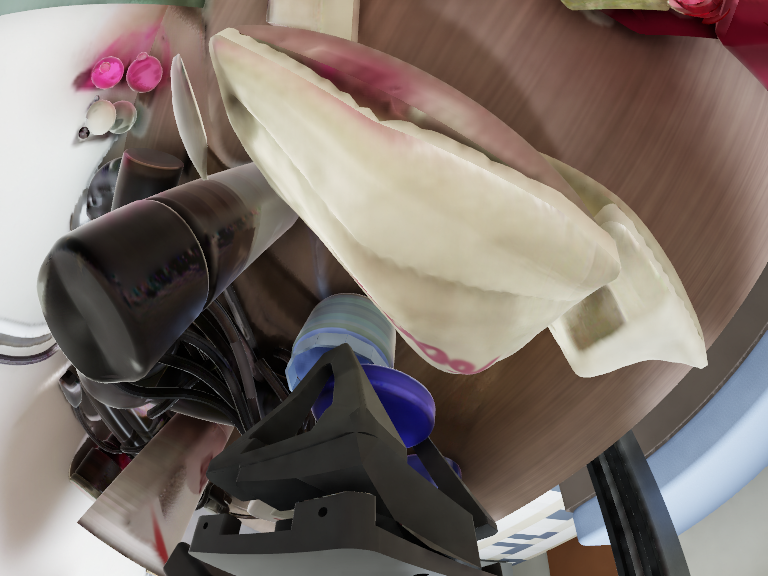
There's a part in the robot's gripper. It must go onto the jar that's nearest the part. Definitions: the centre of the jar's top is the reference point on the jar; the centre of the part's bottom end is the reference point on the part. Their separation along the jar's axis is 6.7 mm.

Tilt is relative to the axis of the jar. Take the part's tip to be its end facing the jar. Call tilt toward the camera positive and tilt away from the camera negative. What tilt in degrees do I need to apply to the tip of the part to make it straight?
-7°
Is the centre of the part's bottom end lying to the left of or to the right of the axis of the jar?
Right
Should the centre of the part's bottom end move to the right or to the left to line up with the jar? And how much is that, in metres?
0.0216 m left
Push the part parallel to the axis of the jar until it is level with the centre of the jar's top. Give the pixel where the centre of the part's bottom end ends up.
(377,392)
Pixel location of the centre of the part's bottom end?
(375,401)
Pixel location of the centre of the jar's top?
(335,385)
